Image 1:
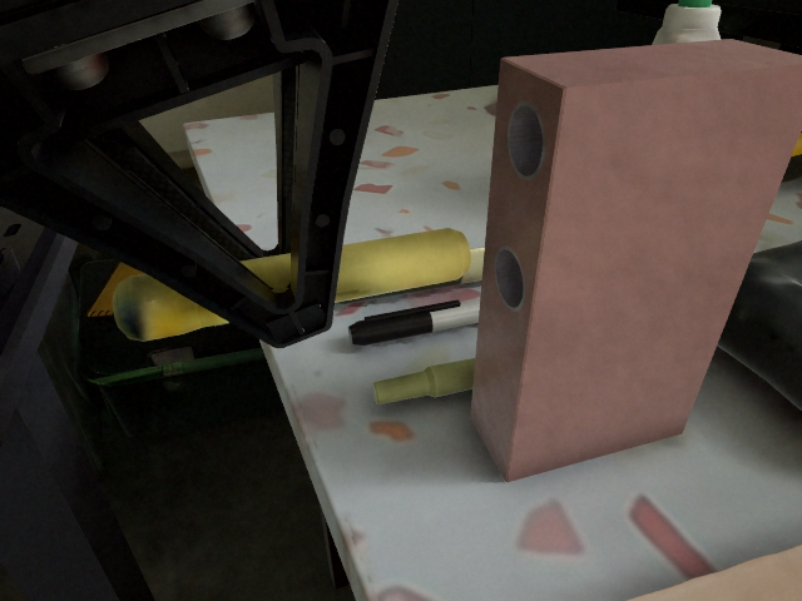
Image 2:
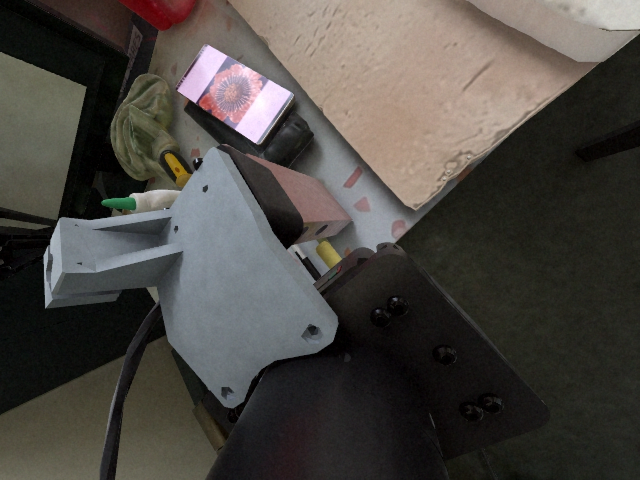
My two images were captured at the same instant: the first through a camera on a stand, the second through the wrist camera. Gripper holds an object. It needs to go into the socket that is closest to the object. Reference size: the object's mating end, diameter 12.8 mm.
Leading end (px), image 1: (462, 252)
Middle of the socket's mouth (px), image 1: (509, 278)
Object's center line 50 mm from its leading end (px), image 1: (254, 288)
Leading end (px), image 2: (320, 244)
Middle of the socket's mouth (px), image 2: (321, 230)
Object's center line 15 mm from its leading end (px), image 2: (331, 259)
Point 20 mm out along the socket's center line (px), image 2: (336, 248)
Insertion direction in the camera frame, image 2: [-0.61, -0.77, 0.20]
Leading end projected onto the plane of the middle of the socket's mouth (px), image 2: (313, 235)
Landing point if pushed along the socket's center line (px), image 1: (499, 245)
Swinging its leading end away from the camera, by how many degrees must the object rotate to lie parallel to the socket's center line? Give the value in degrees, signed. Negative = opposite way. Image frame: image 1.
-1
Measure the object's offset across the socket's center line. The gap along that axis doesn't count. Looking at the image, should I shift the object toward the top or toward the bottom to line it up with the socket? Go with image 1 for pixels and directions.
Shift it toward the bottom of the image.
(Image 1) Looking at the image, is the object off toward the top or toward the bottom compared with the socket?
It's off toward the top of the image.
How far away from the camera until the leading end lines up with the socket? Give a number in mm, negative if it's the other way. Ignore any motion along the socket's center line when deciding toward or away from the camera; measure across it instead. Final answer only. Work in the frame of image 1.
-2.2
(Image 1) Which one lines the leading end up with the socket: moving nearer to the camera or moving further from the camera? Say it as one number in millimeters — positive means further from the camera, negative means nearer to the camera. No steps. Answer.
-2.2
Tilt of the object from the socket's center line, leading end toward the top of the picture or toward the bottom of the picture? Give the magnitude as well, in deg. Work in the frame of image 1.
0°
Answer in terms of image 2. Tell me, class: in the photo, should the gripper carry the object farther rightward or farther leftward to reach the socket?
It should carry it farther rightward.
